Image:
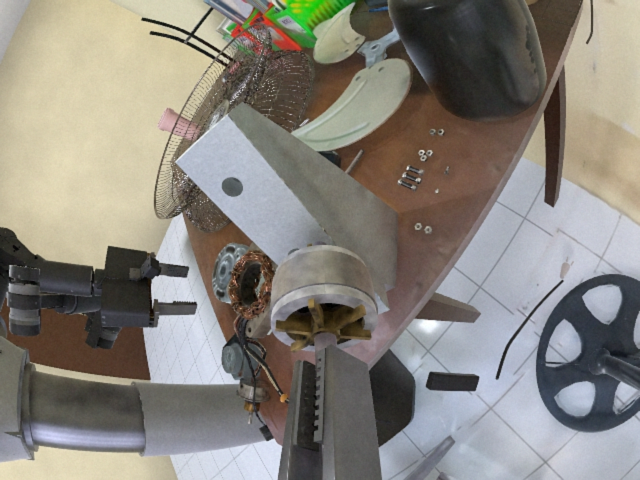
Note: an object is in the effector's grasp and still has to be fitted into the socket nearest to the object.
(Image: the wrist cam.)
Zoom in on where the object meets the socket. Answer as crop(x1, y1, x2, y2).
crop(280, 200, 390, 310)
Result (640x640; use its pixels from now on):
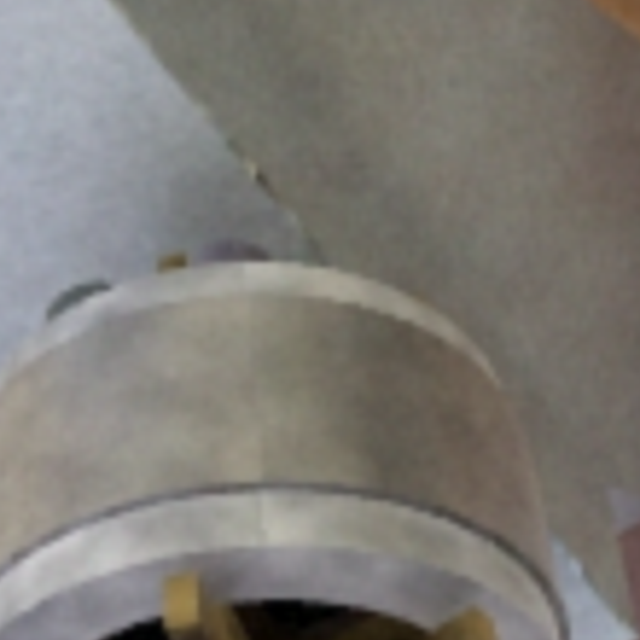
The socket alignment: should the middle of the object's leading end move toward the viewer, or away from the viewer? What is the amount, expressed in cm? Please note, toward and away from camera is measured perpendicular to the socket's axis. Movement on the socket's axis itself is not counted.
1.49 cm away
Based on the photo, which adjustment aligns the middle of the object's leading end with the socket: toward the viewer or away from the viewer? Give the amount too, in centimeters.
1.49 cm away
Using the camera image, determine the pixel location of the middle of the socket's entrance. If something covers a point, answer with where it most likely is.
(101, 324)
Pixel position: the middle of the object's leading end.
(229, 275)
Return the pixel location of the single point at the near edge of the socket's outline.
(101, 281)
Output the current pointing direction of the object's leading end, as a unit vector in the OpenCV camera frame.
[-0.04, -0.64, 0.77]
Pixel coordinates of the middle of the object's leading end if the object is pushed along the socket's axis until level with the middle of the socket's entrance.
(228, 228)
